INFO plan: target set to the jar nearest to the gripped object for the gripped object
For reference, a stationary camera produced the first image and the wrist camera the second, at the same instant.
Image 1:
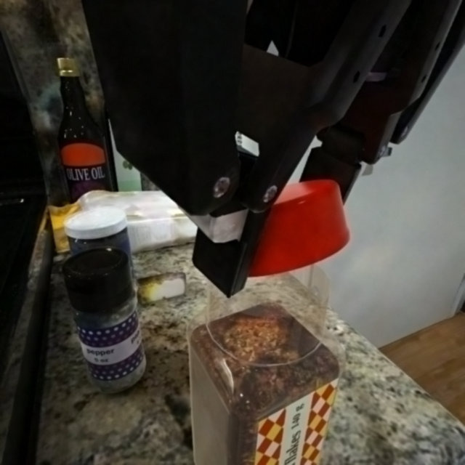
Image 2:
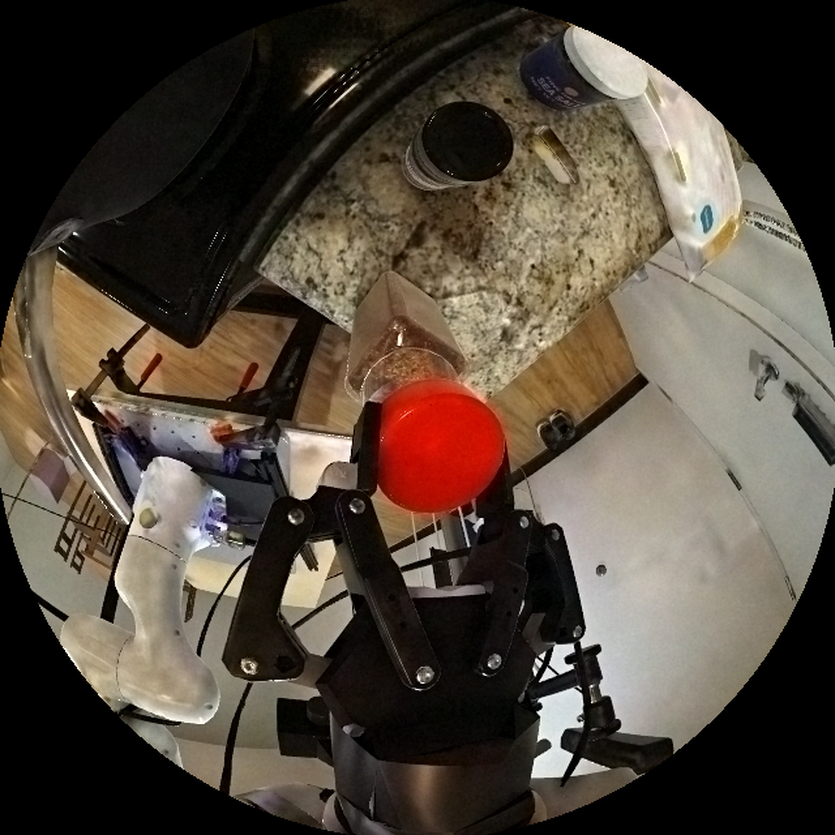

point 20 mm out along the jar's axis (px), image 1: (270, 233)
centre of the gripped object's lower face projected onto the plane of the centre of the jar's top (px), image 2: (426, 421)
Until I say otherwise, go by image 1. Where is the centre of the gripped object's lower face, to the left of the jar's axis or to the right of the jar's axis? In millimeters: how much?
right, 3.3 mm
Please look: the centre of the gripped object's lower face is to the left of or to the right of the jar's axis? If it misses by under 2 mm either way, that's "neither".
right
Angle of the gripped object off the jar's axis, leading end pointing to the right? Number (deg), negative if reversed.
17
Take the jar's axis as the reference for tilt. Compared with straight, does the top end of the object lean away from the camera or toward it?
away
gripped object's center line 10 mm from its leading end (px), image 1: (272, 225)
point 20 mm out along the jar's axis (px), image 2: (421, 449)
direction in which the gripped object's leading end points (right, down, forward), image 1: [0.26, 0.94, 0.21]
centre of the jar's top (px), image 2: (415, 418)
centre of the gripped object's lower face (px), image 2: (429, 437)
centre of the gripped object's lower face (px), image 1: (277, 248)
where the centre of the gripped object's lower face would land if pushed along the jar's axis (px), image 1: (275, 271)
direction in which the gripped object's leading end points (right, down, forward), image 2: [-0.22, -0.37, 0.90]
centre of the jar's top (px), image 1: (267, 276)
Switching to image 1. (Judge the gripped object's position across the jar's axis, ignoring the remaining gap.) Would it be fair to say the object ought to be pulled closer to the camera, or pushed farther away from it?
pulled
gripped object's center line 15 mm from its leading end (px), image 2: (439, 453)
